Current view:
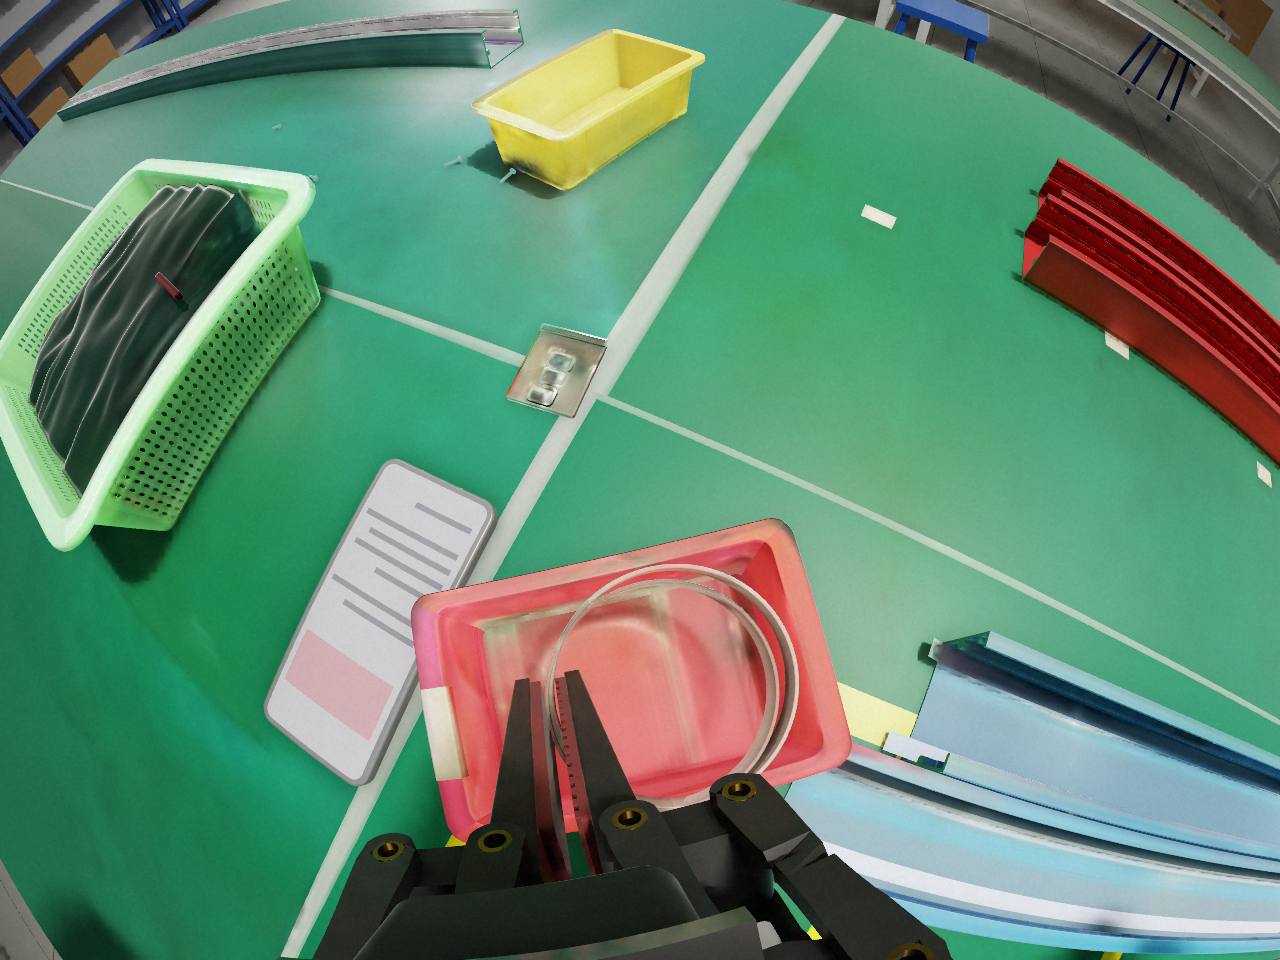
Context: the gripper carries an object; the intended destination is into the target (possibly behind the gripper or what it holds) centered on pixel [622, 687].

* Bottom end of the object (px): (664, 691)
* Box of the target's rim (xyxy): [432, 535, 827, 827]
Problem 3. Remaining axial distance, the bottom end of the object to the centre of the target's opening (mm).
Hard to tell when looking along the axis: roughly 2 to 23 mm. A side view would settle it.
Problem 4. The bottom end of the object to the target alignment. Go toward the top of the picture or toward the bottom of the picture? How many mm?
1.4 mm up
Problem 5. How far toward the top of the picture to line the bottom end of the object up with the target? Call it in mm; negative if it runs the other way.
+1.4
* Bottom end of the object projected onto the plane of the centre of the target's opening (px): (664, 691)
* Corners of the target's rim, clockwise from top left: (432, 609), (768, 535), (827, 752), (472, 827)
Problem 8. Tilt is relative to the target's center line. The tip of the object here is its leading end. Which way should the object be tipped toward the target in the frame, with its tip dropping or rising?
dropping
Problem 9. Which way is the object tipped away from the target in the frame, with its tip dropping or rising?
rising
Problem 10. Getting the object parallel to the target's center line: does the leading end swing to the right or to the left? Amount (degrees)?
9° right
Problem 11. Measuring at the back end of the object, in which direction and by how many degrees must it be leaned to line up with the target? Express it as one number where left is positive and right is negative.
+9°
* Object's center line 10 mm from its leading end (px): (669, 695)
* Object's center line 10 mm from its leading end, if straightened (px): (664, 692)
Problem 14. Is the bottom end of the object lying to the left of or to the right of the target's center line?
Right
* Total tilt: 11°
